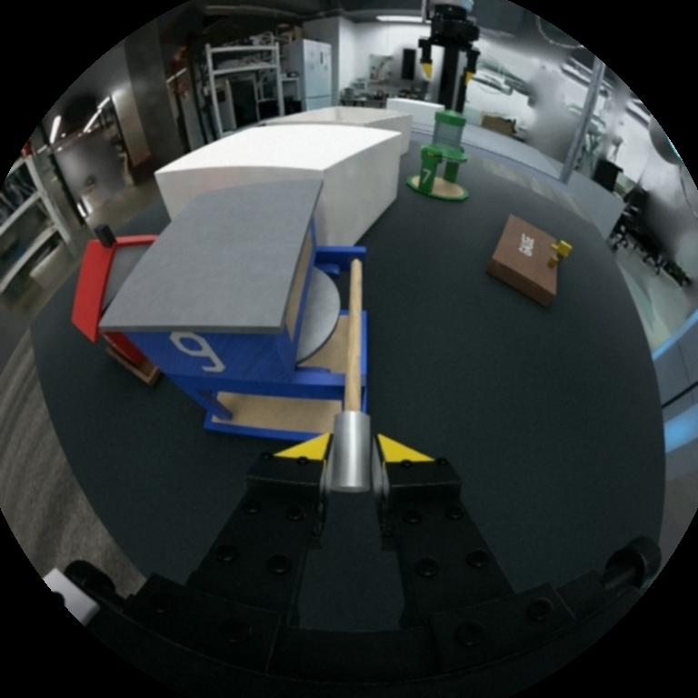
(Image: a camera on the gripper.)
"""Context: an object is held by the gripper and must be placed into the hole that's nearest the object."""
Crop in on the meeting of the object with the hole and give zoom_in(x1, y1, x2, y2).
zoom_in(300, 210, 400, 310)
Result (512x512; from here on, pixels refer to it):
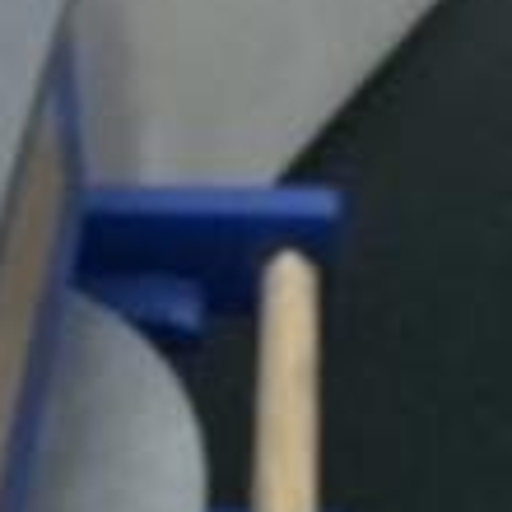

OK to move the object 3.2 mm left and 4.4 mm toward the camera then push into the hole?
Not yet. That move goes the wrong way. Tilt the object's tail end 7° away from the camera, pivoting on its leading end. Shift the object 3.2 mm left and 4.4 mm away from the camera. Then push it straight in.

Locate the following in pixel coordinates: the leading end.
(289, 259)

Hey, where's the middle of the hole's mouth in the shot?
(270, 266)

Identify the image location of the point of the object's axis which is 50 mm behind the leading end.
(284, 454)

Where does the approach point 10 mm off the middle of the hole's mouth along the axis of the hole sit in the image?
(268, 304)

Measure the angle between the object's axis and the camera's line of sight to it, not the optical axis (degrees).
32°

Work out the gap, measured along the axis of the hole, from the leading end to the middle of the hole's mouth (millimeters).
3.4 mm

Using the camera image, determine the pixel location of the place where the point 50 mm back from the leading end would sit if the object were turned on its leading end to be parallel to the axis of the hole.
(282, 484)

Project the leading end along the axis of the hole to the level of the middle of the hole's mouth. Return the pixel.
(290, 247)
